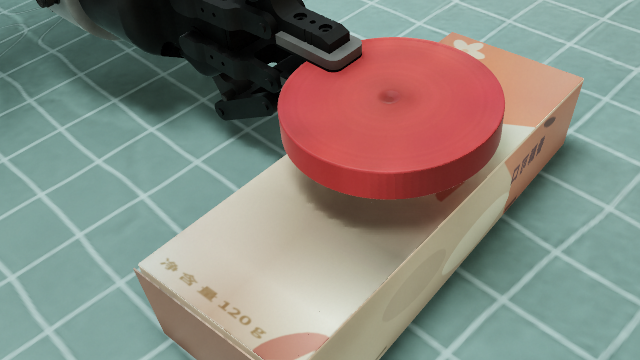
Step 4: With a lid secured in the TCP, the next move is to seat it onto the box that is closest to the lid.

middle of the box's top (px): (387, 163)
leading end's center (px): (389, 123)
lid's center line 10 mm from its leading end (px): (389, 105)
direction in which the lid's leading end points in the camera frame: [0.07, 0.73, 0.68]
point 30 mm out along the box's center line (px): (385, 110)
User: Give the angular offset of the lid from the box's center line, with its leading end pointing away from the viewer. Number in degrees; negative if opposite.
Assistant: 0.3
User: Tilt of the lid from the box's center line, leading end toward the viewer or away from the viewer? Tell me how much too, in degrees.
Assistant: away, 0.3°
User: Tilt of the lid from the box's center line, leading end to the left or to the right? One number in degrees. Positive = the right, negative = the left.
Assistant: -1.4
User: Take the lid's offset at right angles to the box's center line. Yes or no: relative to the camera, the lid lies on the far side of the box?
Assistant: Yes
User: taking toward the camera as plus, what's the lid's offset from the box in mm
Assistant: -5 mm
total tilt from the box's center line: 1.5°
